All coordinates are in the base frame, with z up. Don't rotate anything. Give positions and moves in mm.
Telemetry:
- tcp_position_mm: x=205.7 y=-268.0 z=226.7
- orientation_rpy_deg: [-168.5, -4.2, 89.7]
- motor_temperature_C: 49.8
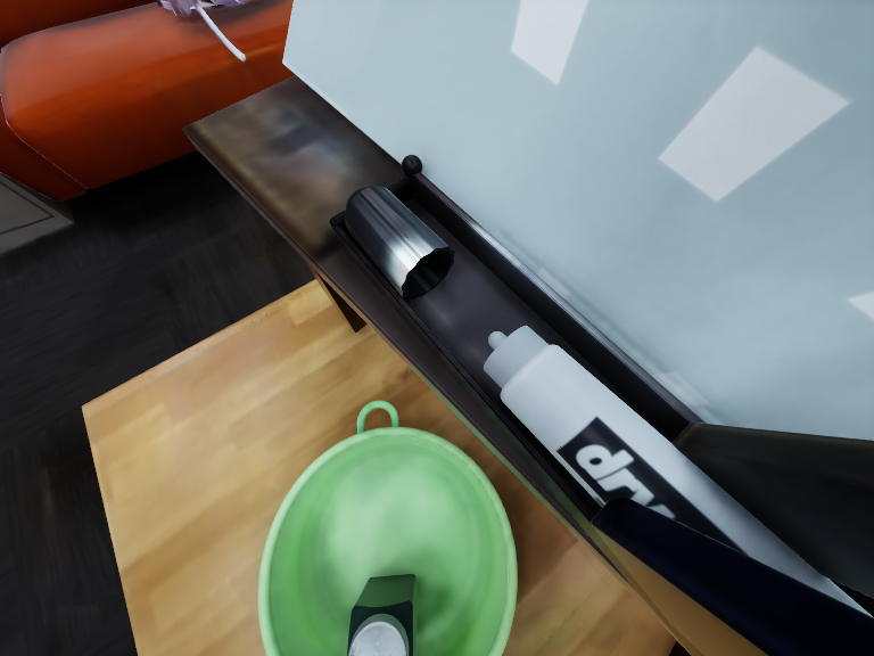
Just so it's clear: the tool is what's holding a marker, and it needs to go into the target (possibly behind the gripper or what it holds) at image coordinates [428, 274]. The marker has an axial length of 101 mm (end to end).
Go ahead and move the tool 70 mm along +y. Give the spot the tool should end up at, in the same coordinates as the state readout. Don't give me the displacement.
x=205.7 y=-198.0 z=226.7
